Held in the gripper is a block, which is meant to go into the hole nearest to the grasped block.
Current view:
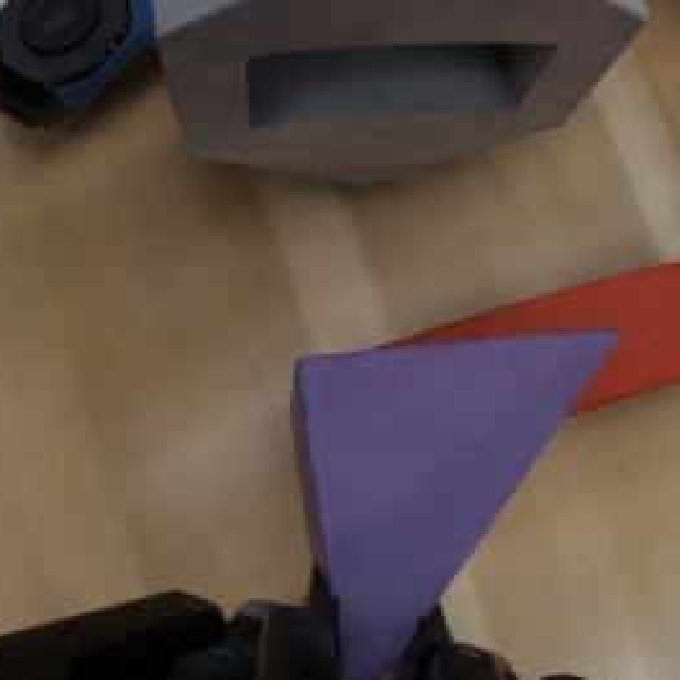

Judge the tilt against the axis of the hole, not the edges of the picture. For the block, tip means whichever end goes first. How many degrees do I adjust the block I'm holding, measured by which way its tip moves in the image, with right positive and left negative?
2.6°
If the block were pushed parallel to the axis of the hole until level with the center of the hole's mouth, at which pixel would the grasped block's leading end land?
(396, 82)
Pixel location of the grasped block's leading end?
(446, 365)
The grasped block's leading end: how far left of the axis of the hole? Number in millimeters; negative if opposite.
0
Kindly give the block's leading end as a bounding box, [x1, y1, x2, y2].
[288, 325, 619, 407]
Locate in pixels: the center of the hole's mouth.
(397, 82)
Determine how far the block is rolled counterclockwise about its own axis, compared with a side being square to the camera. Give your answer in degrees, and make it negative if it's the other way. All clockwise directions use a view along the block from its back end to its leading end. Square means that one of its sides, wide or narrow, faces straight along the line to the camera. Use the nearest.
-16.1
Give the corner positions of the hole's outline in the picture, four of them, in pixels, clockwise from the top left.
(246, 57), (561, 43), (516, 110), (249, 128)
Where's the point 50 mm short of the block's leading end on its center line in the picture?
(485, 573)
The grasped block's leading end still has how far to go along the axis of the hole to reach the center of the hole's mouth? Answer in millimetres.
76 mm
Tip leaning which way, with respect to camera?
Away from the camera.
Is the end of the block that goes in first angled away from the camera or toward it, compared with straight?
away
